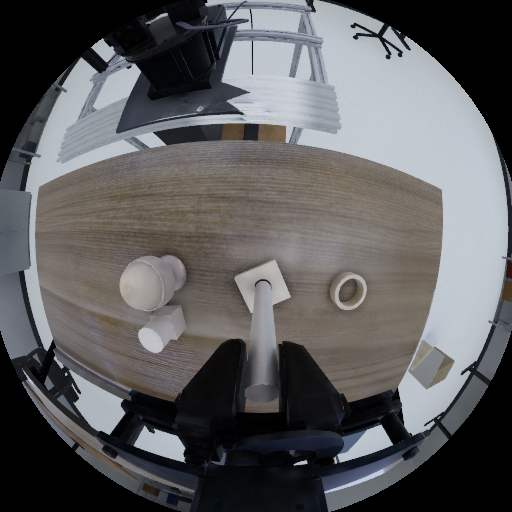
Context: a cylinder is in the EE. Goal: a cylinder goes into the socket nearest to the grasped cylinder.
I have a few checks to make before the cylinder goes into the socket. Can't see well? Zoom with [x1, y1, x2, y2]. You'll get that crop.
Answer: [220, 240, 320, 340]
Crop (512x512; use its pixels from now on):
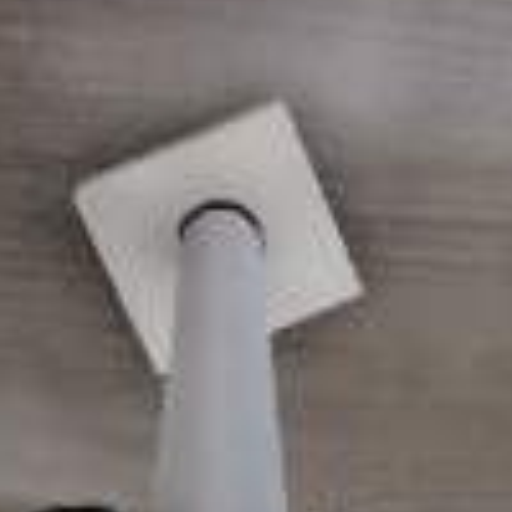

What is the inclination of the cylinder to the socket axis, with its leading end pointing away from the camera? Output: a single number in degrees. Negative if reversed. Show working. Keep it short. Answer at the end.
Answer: If it were straight, the cylinder would be seen about 17° from end-on
It's seen about 22° from end-on
Its tail end leans 22 - 17 = 5° away from the camera, so its leading end points towards the camera
Final answer: -5

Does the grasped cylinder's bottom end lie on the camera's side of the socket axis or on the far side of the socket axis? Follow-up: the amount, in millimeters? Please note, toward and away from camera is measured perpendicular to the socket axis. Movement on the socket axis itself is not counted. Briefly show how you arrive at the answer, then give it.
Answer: Leading end at (220, 246), socket at (219, 243)
Gap along the axis ≈ 9.1 mm
Pushed straight in, it lands at (219, 232)
Its miss has a component of 10.5 px towards the camera
Scale that way ≈ 4.83 px/mm
Offset = 10.5 / 4.83 = 2.2 mm
Final answer: Camera's side, 2.2 mm

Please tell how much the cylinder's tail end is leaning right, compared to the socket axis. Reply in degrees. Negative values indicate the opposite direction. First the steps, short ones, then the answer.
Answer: Leading end at (220, 246)
50 mm back along its center line: (224, 378)
If it were straight, that would be at (228, 349)
The difference has a component of 5.8 px left
At about 7.25 px/mm, that's 5.8 / 7.25 = 0.8 mm
Its tail end leans asin(0.8 / 50) = 1° that way, so its leading end points right
Final answer: -1

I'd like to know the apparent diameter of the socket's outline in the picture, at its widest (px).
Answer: 87 px

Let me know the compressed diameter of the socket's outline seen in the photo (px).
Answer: 83 px

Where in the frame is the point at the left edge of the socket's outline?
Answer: (175, 246)

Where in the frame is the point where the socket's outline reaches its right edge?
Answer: (263, 239)

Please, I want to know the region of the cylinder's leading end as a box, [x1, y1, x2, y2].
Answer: [181, 209, 259, 281]

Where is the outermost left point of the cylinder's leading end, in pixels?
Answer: (181, 248)

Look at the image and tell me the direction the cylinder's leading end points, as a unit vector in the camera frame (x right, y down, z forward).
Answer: [0.02, -0.21, 0.98]
